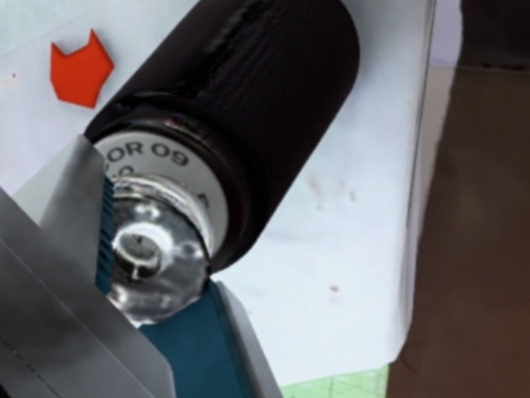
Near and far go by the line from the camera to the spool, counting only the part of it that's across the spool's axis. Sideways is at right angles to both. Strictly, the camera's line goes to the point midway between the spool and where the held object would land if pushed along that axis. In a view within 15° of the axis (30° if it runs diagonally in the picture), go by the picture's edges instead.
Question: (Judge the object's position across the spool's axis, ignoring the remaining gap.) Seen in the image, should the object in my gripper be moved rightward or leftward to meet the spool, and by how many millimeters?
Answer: Leftward, 1.9 mm

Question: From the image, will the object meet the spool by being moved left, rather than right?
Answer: Yes

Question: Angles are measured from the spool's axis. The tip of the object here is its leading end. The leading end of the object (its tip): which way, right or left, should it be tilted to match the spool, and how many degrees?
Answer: Right, 8°

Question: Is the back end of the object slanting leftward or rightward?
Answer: It slants rightward.

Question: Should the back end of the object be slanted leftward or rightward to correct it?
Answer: It should be slanted leftward.

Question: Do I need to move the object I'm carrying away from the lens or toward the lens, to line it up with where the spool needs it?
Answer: I need to move it away from the lens.

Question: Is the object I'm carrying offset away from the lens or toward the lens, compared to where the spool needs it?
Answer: It's offset toward the lens.
